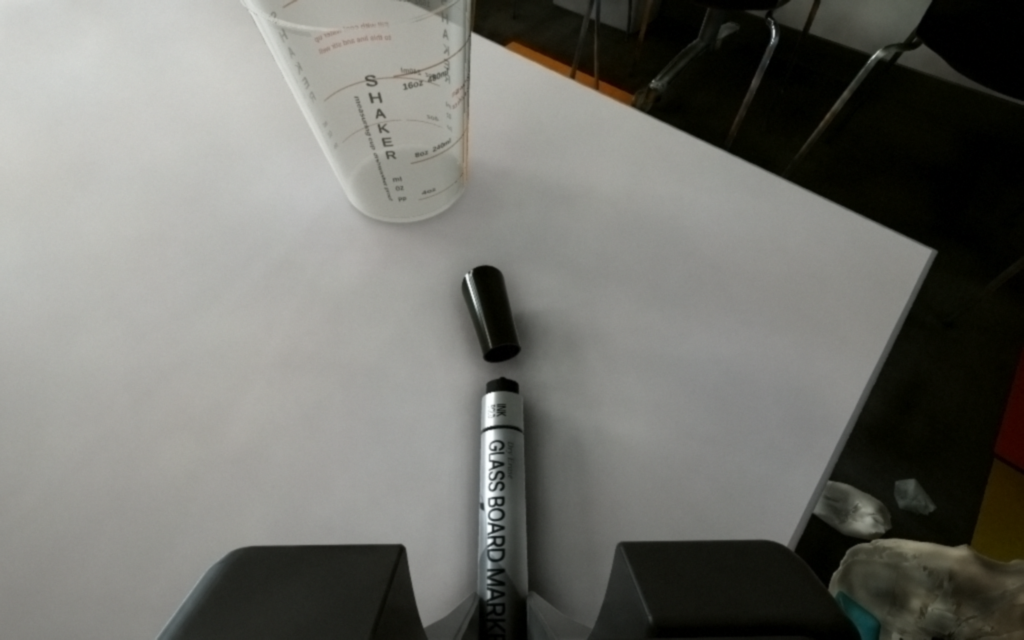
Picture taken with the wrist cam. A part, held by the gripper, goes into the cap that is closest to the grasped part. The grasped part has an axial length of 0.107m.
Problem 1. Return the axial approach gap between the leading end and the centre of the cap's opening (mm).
9 mm
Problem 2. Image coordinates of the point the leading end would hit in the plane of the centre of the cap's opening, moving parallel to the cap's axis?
[497, 357]
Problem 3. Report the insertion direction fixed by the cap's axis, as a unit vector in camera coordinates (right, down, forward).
[-0.25, -0.83, 0.49]
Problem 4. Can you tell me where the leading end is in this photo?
[502, 377]
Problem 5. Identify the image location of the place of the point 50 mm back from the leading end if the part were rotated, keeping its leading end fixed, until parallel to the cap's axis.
[536, 504]
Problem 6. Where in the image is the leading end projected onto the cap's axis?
[507, 373]
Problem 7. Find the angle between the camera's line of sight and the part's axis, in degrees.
64°
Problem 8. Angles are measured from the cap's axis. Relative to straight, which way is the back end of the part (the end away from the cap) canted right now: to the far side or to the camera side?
Camera side
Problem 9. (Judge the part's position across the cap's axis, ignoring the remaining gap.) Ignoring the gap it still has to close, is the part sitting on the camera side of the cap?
No
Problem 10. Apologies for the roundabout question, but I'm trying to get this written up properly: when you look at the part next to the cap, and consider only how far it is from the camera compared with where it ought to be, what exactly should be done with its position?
Move it closer to the camera
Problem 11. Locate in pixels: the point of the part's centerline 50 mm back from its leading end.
[502, 508]
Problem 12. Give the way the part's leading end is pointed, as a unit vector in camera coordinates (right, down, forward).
[-0.01, -0.84, 0.54]
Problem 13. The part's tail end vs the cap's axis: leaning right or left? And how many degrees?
Left, 13°
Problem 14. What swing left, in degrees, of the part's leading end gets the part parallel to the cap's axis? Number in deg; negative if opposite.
+13
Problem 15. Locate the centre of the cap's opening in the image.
[502, 353]
